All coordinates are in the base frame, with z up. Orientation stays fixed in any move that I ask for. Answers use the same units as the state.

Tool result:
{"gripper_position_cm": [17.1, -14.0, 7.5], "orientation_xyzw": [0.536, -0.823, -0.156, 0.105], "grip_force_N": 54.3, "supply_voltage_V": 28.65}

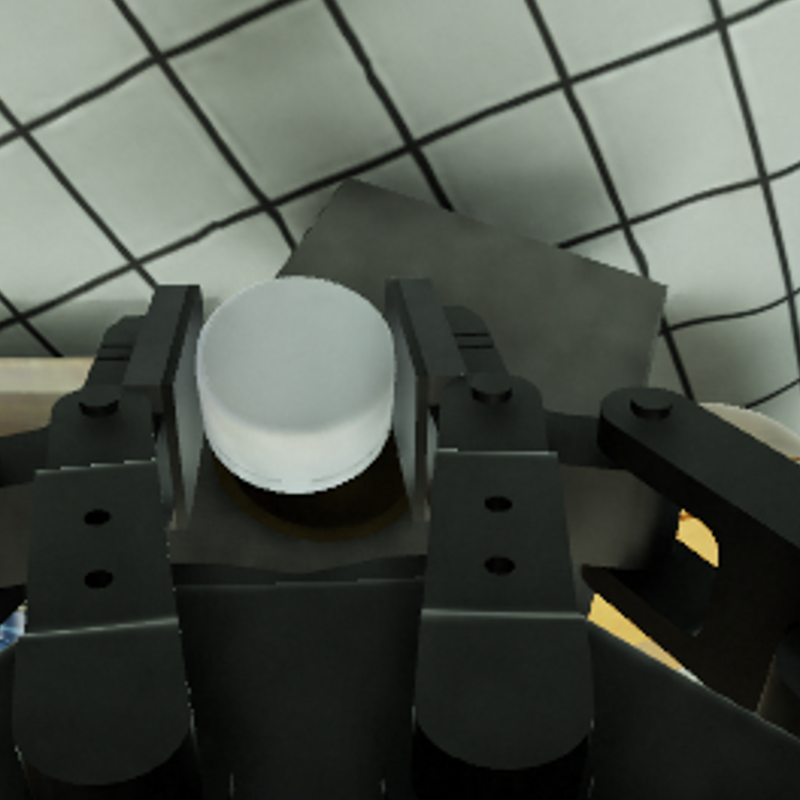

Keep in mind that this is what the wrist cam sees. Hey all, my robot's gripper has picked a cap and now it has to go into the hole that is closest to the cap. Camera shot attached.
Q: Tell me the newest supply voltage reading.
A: 28.65 V
